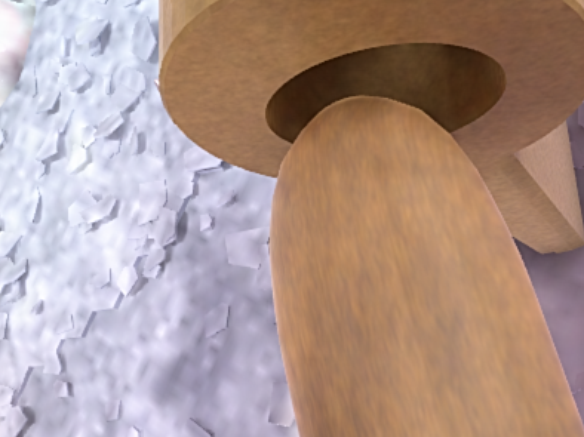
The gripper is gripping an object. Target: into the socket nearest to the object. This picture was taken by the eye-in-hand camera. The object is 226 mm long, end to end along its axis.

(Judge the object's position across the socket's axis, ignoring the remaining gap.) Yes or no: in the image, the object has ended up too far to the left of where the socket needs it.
Yes
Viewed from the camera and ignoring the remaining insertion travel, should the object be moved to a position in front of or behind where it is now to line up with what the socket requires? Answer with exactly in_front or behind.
behind
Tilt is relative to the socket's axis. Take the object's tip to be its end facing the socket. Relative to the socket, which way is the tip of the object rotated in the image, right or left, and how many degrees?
Left, 11 degrees
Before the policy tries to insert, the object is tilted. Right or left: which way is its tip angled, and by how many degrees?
Left, 11 degrees
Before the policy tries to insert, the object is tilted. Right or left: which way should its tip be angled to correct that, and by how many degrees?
Right, 11 degrees
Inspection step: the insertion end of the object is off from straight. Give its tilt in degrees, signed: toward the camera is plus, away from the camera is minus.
-5°
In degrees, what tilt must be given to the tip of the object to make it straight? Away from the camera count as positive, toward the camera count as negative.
-5°
